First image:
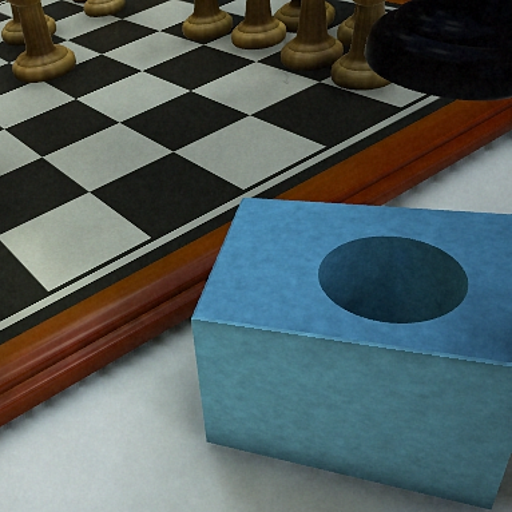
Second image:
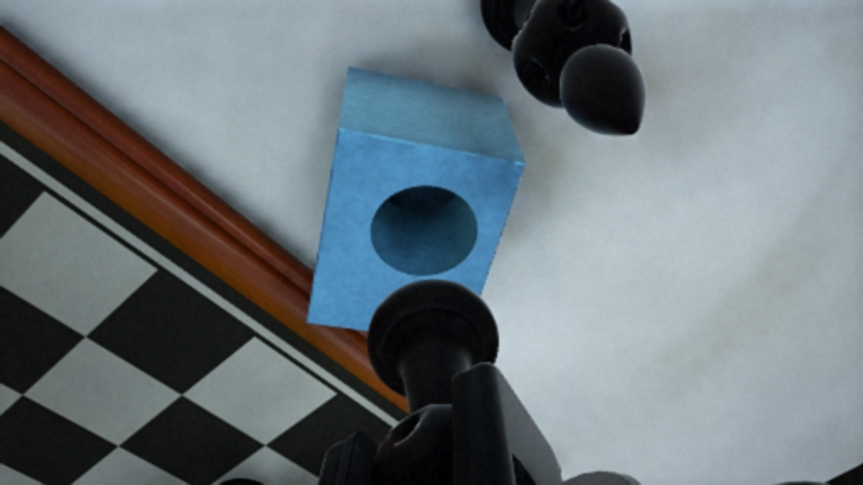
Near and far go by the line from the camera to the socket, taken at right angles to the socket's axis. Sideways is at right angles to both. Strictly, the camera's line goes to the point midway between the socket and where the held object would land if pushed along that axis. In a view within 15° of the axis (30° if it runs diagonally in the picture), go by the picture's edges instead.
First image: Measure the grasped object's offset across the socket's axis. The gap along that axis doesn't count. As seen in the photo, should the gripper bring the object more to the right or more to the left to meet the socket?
It should bring it more to the left.
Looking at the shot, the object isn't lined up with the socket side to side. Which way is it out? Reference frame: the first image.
Right
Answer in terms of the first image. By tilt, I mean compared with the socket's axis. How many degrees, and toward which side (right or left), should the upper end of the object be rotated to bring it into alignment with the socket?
11° to the left
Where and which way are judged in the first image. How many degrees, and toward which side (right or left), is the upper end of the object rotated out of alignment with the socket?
11° to the right
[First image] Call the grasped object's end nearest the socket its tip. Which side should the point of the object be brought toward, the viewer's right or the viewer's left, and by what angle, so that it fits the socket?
The viewer's right, 11°
